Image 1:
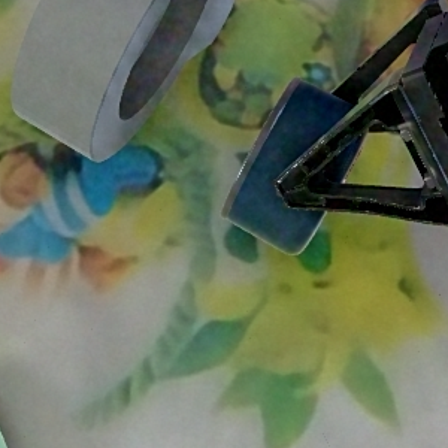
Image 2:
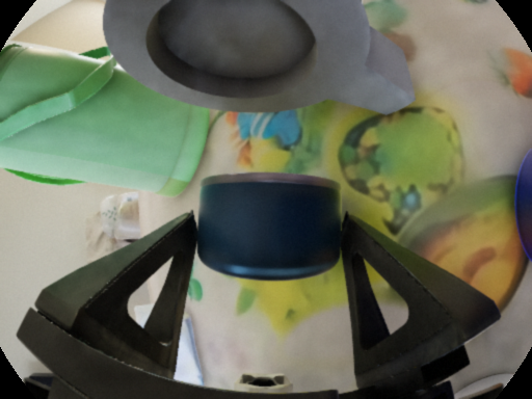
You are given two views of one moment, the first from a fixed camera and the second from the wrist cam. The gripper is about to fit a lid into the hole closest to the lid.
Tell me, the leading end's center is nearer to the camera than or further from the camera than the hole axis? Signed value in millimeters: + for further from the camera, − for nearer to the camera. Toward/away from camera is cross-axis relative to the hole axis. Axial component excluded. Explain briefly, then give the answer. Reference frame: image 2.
Image 2: leading end at [270, 184], hole at [228, 57]
Image 1: leading end at [257, 145], hole at [167, 41]
Let g be the gap along the axis, d the offset away from image 2's camera, and s the offset to the right in image 2
s ≈ 27.3 mm
In image 2 it looks 54.8 mm out along the axis: 0.76 g + 0.64 d - 0.12 s = 54.8
In image 1 it looks 19.9 mm across the axis (down is positive): 0.94 d - 0.33 s = 19.9
Solving: g = 50.5 mm, d = 30.8 mm
Final answer: +30.8
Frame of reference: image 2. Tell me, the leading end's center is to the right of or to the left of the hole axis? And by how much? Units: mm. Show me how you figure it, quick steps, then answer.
Leading end at [270, 184], hole at [228, 57]
Gap along the axis ≈ 50.5 mm
Pushed straight in, it lands at [278, 97]
Its miss has a component of 54.7 px to the right
Scale that way ≈ 2.01 px/mm
Offset = 54.7 / 2.01 = 27.2 mm
Final answer: Right, 27.2 mm
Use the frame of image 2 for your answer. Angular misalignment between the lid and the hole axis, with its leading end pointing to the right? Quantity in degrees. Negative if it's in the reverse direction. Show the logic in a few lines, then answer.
Leading end at [270, 184]
30 mm back along its center line: [268, 243]
If it were straight, that would be at [265, 243]
The difference has a component of 3.5 px to the right
At about 1.95 px/mm, that's 3.5 / 1.95 = 1.8 mm
Its rear end leans asin(1.8 / 30) = 3° that way, so its leading end points to the left
Final answer: -3
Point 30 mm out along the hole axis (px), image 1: [229, 77]
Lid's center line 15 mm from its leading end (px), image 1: [286, 161]
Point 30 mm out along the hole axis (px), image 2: [216, 115]
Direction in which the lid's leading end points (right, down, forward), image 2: [0.03, -1.00, 0.05]
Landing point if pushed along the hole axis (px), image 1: [159, 89]
